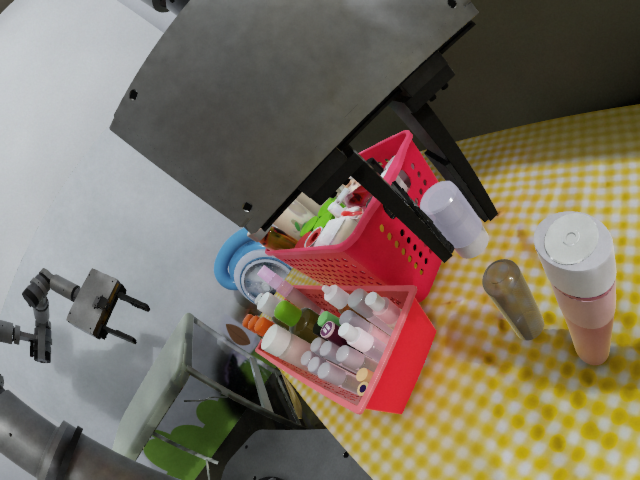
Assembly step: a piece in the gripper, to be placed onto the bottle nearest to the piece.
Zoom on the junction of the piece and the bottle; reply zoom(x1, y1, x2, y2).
zoom(400, 170, 530, 300)
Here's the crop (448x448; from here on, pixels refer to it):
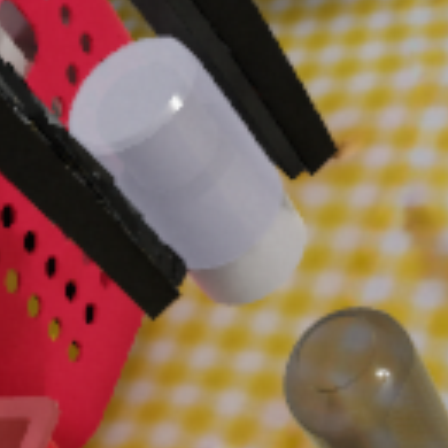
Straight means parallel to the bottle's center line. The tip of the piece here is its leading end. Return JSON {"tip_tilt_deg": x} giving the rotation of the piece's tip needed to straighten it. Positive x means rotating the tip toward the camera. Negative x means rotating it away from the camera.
{"tip_tilt_deg": 2}
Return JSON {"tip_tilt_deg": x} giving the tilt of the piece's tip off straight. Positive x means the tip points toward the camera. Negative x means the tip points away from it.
{"tip_tilt_deg": -2}
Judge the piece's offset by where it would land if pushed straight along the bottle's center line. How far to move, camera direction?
2 mm toward the camera.
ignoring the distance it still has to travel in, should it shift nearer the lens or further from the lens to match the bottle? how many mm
nearer the lens, 2 mm
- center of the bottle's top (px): [334, 349]
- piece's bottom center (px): [249, 251]
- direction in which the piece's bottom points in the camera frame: [0.72, 0.57, 0.39]
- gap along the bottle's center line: 34 mm
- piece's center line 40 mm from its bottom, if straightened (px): [138, 105]
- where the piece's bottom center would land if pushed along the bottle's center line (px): [319, 350]
